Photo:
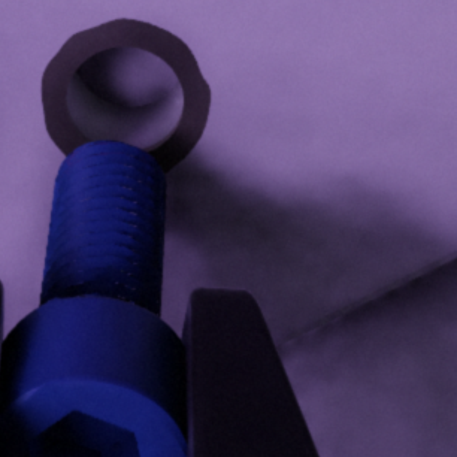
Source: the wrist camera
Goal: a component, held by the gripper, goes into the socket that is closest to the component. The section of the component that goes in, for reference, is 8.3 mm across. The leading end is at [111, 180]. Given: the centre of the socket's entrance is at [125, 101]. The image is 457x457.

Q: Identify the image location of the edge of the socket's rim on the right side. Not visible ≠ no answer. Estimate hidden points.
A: [184, 107]
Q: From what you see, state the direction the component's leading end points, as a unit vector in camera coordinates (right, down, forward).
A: [0.01, -0.50, 0.87]
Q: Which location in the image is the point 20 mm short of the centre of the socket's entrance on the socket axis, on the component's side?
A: [114, 217]
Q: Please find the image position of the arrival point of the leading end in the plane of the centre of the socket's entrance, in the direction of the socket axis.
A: [113, 156]
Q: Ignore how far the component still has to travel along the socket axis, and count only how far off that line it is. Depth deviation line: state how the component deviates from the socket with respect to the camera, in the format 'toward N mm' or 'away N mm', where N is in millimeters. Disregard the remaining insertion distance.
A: away 4.5 mm
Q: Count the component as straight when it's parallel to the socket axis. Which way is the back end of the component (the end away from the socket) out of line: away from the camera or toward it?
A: Away from the camera
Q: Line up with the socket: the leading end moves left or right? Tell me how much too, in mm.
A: 0.4 mm right
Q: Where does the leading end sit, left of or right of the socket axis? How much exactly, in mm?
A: 0.4 mm left
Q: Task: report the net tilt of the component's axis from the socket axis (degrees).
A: 11
